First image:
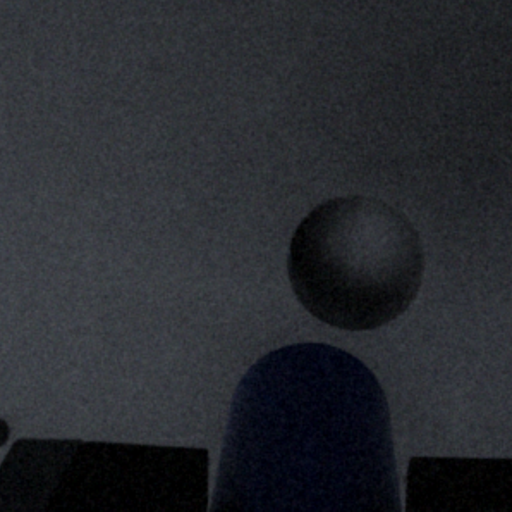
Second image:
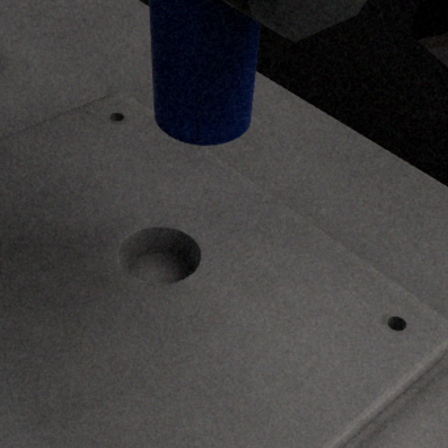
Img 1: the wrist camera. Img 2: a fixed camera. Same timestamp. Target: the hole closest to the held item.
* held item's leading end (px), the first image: (309, 420)
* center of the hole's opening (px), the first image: (356, 262)
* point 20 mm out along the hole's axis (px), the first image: (363, 323)
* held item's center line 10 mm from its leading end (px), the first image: (307, 472)
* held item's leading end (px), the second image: (202, 118)
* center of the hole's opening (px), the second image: (159, 254)
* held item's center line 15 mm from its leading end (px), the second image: (205, 17)
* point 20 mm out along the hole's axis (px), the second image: (154, 167)
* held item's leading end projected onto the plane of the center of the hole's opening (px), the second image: (199, 254)
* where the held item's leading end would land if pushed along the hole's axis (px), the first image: (310, 311)

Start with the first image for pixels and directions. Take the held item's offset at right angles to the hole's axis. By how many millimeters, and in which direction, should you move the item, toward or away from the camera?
6 mm toward the camera

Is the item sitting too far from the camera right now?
Yes
